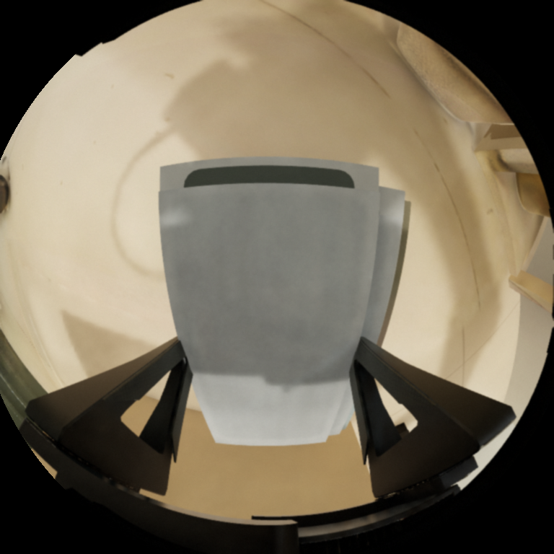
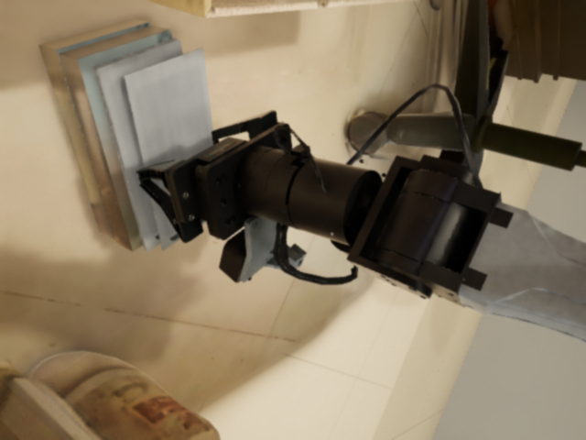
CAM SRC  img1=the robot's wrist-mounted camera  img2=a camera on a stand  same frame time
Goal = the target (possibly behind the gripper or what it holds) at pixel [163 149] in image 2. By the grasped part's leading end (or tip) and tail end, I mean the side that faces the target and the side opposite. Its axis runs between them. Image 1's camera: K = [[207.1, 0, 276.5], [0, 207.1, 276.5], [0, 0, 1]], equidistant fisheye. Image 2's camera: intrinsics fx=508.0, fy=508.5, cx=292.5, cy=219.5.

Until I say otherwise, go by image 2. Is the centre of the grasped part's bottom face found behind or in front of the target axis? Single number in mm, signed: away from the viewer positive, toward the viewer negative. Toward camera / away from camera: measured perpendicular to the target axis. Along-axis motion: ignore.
18
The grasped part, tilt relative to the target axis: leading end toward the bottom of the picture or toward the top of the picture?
up
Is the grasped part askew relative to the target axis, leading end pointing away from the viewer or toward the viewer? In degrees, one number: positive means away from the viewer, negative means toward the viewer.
-1
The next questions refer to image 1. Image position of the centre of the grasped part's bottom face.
[269, 365]
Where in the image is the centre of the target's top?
[296, 372]
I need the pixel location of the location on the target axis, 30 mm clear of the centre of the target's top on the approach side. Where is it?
[303, 421]
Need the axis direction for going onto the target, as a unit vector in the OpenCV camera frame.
[-0.02, -0.35, 0.94]
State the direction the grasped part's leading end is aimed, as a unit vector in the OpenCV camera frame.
[-0.03, -0.32, 0.95]
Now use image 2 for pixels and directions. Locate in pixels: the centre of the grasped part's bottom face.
[180, 154]
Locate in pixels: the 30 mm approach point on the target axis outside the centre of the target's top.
[186, 157]
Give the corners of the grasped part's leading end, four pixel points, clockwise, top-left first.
[123, 75], [201, 47], [221, 211], [162, 250]
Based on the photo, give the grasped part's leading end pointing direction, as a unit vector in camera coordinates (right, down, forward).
[-0.79, -0.36, 0.50]
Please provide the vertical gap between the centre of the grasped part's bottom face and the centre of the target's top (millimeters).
5
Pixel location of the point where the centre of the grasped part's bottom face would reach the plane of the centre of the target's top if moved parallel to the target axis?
[177, 153]
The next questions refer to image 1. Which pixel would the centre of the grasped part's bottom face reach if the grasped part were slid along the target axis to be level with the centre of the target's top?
[269, 359]
